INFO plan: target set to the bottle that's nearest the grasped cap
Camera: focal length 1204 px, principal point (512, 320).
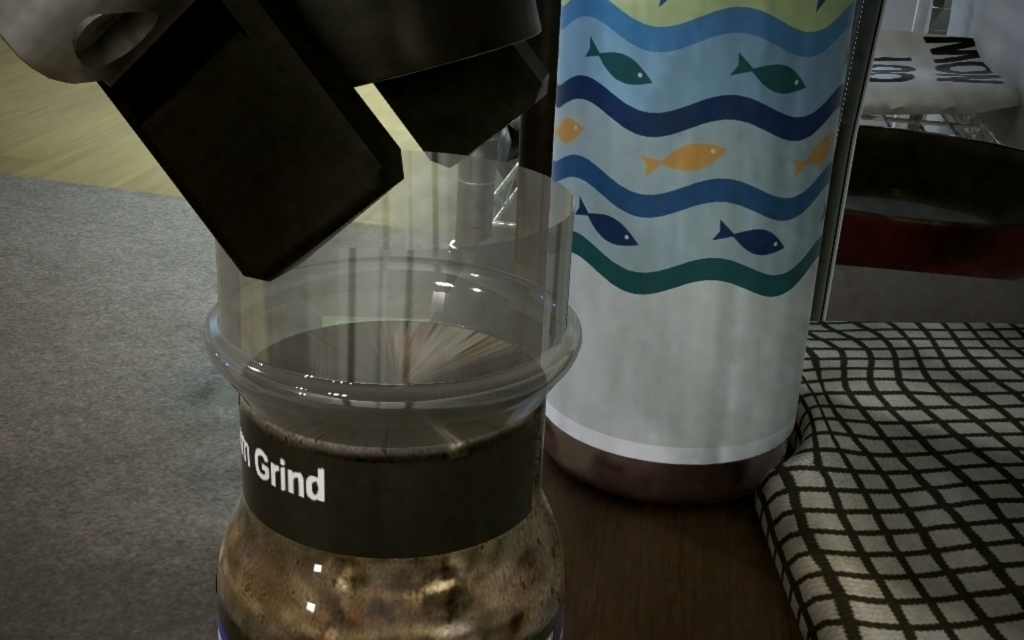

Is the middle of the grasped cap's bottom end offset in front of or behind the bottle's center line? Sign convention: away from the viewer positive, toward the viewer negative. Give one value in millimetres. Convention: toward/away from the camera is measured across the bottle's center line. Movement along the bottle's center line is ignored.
1.4
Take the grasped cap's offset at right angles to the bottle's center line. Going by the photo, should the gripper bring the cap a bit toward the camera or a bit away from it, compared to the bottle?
A bit toward the camera, 1.4 mm.
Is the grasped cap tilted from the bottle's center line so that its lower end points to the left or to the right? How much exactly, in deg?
Right, 15°
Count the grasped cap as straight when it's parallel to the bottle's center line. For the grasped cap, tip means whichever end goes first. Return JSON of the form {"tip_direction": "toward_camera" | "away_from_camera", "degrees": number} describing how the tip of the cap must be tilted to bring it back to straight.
{"tip_direction": "away_from_camera", "degrees": 7}
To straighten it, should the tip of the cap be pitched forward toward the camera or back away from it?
The tip should be pitched back away from the camera.
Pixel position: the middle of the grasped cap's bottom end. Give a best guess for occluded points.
(345, 77)
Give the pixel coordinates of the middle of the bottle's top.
(395, 313)
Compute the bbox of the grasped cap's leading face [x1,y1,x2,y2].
[144, 30, 542, 128]
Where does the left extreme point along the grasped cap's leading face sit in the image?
(147, 124)
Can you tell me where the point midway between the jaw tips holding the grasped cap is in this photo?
(443, 188)
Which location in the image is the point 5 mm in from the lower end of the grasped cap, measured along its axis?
(335, 38)
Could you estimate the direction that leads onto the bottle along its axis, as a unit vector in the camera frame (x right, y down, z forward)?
[-0.05, 0.93, 0.37]
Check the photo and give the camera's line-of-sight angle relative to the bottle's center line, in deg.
68°
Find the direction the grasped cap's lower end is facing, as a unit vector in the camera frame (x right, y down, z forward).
[0.22, 0.94, 0.27]
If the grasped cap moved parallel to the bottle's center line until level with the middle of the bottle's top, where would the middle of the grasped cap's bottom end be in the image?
(347, 309)
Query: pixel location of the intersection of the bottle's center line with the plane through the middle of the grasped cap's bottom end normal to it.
(398, 80)
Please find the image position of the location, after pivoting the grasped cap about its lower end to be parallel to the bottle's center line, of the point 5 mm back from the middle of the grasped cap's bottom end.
(345, 37)
